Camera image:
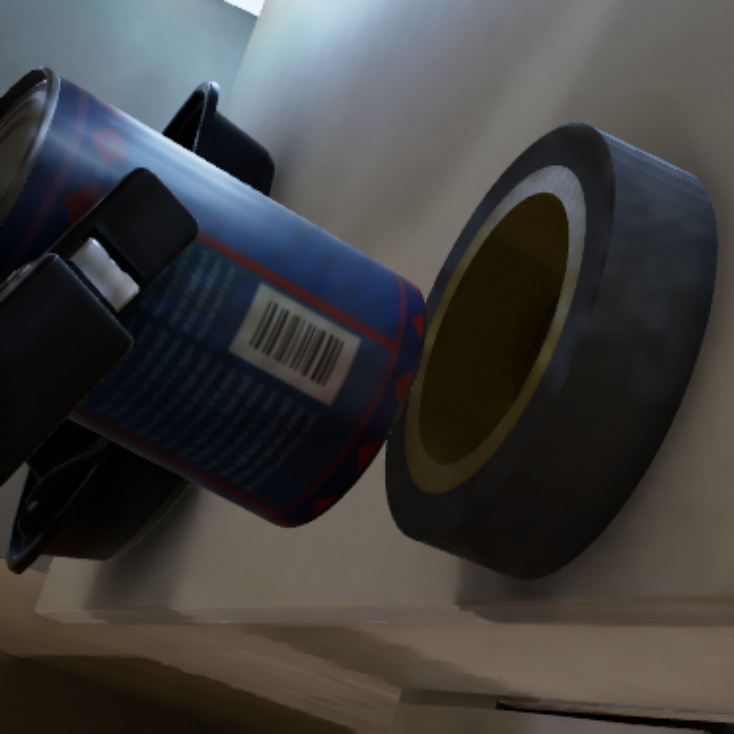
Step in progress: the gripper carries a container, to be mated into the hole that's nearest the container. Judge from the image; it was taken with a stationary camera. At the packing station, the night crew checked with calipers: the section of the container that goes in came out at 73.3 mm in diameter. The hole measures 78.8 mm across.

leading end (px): [345, 403]
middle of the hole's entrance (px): [491, 327]
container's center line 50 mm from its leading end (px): [187, 316]
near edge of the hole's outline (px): [543, 344]
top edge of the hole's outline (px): [547, 192]
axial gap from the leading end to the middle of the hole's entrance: 28.3 mm
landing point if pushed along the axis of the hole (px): [437, 441]
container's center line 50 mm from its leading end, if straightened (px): [173, 333]
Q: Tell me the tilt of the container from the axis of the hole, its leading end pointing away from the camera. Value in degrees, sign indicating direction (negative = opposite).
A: 5
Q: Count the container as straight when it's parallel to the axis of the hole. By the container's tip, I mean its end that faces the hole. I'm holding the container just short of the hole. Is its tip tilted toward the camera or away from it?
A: Away from the camera.
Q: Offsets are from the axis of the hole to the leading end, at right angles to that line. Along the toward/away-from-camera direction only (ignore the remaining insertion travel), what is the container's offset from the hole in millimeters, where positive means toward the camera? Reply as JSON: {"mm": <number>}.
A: {"mm": -4.0}
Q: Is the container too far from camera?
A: Yes
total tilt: 8°
